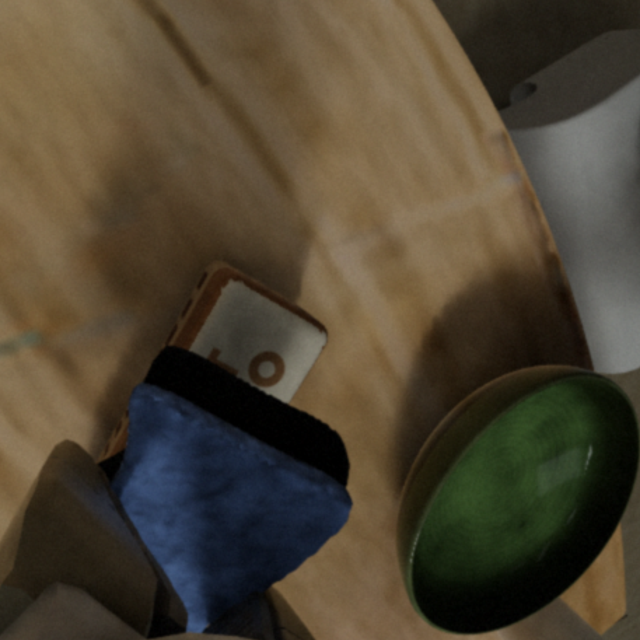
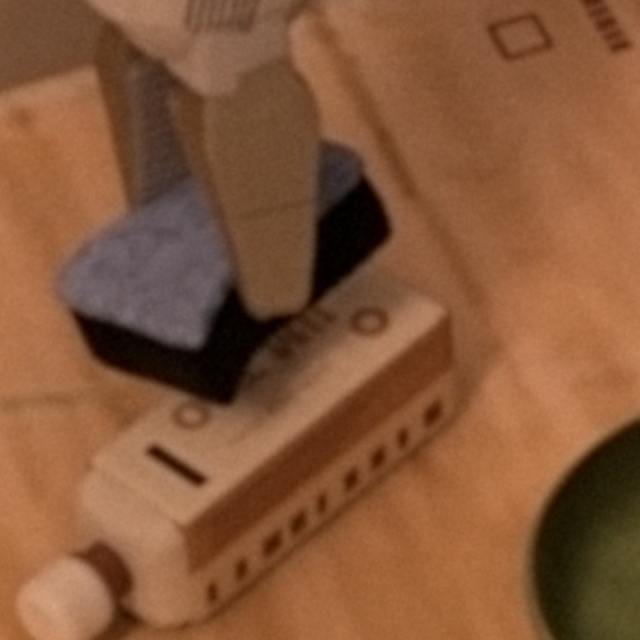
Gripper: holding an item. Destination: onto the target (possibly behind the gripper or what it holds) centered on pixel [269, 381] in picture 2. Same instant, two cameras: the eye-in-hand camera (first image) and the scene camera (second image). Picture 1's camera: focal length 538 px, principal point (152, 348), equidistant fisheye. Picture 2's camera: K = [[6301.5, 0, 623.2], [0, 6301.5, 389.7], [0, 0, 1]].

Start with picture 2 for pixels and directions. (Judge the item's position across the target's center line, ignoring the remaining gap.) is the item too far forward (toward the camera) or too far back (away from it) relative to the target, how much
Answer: too far back, 7.6 mm

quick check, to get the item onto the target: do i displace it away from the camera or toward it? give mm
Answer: toward the camera, 7.6 mm

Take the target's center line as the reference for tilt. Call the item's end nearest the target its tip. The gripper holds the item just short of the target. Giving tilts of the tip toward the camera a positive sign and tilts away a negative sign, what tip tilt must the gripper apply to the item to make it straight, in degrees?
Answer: -3°

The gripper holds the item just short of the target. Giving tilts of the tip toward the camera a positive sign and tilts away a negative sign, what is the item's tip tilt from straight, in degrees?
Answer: +3°

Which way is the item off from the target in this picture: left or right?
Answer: left

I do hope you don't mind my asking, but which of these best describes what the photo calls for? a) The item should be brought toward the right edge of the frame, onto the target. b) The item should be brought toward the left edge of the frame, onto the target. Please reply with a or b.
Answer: a

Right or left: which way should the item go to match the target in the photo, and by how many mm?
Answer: Right, 6.8 mm

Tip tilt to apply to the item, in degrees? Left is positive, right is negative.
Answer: +16°

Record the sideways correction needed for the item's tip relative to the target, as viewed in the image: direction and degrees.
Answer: Left, 16°

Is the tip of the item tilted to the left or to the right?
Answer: The tip is tilted to the right.
